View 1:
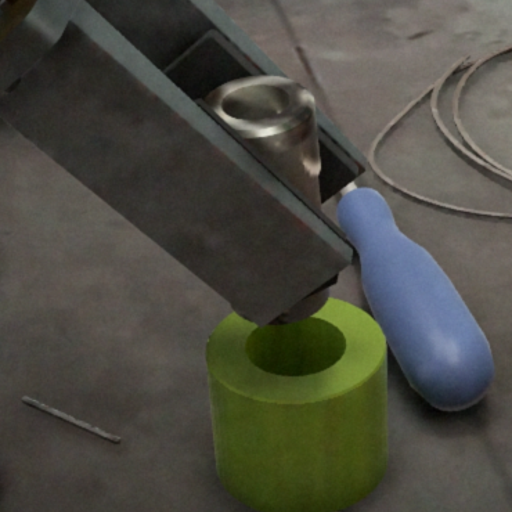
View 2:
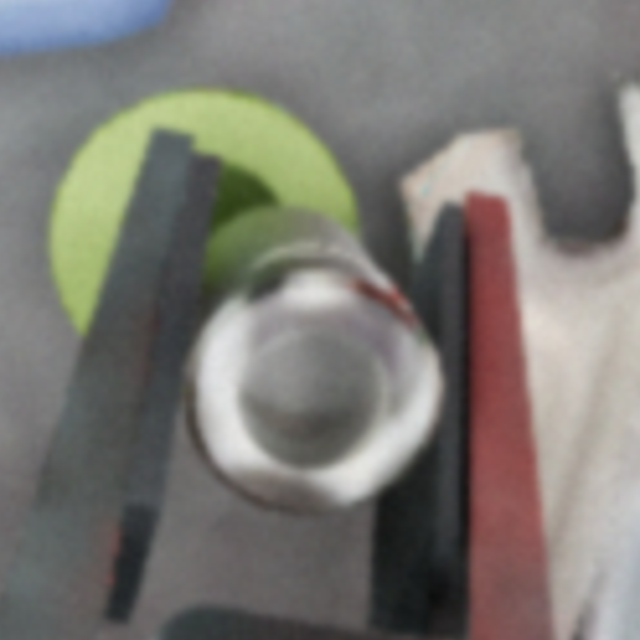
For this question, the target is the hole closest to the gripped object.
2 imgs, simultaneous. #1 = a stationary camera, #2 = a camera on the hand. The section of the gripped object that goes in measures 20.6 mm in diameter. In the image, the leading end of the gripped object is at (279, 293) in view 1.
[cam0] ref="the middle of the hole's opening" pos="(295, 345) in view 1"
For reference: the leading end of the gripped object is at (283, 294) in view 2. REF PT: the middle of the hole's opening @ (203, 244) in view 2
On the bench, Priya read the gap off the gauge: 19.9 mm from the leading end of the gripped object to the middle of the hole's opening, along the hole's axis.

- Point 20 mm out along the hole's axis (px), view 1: (291, 267)
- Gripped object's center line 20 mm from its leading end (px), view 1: (269, 211)
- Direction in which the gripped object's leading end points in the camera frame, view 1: [0.09, 0.77, 0.63]
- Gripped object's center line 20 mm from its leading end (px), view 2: (296, 333)
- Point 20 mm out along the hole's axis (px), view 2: (201, 266)
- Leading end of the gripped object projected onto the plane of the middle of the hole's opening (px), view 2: (277, 269)
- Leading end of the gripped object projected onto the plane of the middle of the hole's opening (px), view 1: (284, 372)

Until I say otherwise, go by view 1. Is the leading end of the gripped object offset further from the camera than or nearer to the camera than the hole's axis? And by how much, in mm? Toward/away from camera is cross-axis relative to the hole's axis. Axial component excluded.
9.2 mm nearer

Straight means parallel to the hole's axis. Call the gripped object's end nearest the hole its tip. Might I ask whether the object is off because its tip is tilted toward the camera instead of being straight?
No

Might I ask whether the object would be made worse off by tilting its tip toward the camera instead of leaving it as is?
No

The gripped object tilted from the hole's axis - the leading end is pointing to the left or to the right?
Right

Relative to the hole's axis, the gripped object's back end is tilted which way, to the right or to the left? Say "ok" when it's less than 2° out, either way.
Left

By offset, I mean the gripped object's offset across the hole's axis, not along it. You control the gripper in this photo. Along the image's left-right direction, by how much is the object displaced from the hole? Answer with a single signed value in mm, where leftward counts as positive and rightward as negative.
+2.7 mm

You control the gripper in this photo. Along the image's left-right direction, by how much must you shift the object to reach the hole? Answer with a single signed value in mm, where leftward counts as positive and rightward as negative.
-2.7 mm

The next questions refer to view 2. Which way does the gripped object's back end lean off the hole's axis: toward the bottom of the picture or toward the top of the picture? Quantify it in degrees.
3° down

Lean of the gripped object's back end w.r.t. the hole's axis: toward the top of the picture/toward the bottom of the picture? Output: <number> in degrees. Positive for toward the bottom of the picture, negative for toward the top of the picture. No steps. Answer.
3
